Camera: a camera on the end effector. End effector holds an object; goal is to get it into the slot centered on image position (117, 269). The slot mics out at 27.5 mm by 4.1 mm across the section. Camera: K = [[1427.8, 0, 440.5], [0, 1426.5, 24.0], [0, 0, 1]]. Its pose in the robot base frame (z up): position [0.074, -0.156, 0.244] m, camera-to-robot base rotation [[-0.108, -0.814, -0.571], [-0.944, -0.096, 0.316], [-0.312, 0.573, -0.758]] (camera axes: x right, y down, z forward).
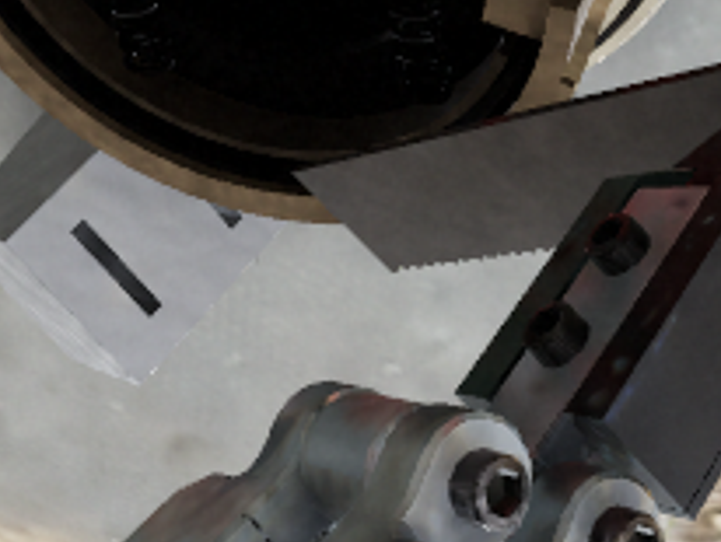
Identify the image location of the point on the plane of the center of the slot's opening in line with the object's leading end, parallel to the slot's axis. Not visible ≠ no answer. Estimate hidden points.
(109, 191)
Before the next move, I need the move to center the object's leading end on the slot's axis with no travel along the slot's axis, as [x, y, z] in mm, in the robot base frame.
[-14.3, -3.1, 9.4]
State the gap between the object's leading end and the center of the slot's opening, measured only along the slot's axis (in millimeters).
101.2
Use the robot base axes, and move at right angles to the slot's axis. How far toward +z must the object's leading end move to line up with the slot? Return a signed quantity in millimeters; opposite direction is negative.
+9.4
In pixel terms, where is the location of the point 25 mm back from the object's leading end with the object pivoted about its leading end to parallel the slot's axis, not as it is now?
(430, 230)
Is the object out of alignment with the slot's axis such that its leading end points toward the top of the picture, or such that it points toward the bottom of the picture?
down
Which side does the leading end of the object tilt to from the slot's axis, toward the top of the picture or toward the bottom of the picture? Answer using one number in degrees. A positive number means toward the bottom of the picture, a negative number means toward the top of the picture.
+10
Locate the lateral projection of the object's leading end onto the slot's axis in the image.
(354, 325)
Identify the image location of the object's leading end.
(344, 220)
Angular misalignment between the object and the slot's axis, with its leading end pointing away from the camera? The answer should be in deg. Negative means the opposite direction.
-3
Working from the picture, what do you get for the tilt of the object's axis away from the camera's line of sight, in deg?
36
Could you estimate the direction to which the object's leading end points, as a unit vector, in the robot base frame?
[-0.53, 0.81, -0.25]
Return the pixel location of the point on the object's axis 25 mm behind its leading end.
(441, 202)
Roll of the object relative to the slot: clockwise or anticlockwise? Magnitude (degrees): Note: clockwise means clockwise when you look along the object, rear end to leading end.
4° anticlockwise
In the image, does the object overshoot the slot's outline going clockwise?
No.
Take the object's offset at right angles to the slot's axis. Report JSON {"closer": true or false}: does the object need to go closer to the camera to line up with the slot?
{"closer": false}
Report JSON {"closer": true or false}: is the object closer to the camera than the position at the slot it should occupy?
{"closer": true}
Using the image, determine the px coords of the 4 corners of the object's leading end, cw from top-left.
(296, 165), (395, 265), (391, 272), (291, 173)
